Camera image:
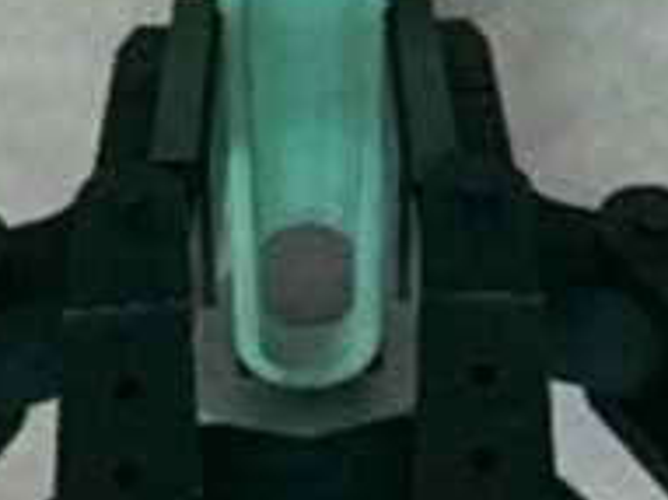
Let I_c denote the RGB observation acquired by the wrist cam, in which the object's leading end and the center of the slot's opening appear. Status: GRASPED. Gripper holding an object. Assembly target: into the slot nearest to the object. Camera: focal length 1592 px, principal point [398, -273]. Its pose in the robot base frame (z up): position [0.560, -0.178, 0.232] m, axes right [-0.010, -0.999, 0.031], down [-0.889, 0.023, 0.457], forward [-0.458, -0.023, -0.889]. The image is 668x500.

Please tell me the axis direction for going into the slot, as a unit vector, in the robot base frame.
[-1.00, 0.00, 0.00]

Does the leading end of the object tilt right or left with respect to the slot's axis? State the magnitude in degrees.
1° left

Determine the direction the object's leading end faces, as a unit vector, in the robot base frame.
[-1.00, 0.02, 0.02]

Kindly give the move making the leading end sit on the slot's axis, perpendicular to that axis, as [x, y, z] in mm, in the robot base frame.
[0.0, 0.2, -5.1]

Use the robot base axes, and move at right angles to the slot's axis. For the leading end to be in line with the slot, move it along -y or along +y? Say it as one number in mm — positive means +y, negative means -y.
0.2

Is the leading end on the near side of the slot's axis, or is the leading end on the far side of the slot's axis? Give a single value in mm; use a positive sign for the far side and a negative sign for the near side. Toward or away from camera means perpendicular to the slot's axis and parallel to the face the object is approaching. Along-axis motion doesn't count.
-5.1

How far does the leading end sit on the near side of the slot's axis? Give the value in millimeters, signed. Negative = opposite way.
5.1

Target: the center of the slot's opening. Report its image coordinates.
[308, 347]

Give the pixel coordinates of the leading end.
[309, 366]

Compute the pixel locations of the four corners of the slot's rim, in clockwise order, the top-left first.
[236, 324], [382, 319], [383, 372], [232, 377]

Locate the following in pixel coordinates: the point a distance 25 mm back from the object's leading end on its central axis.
[307, 240]

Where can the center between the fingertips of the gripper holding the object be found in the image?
[304, 71]

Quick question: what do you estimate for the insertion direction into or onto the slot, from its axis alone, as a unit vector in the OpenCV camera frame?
[0.01, 0.89, 0.46]

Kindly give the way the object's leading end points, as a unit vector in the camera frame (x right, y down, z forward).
[-0.01, 0.90, 0.44]

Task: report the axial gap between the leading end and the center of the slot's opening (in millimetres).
1.8

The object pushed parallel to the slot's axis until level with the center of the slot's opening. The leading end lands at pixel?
[309, 375]

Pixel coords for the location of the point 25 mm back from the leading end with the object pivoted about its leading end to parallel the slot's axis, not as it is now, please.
[302, 242]
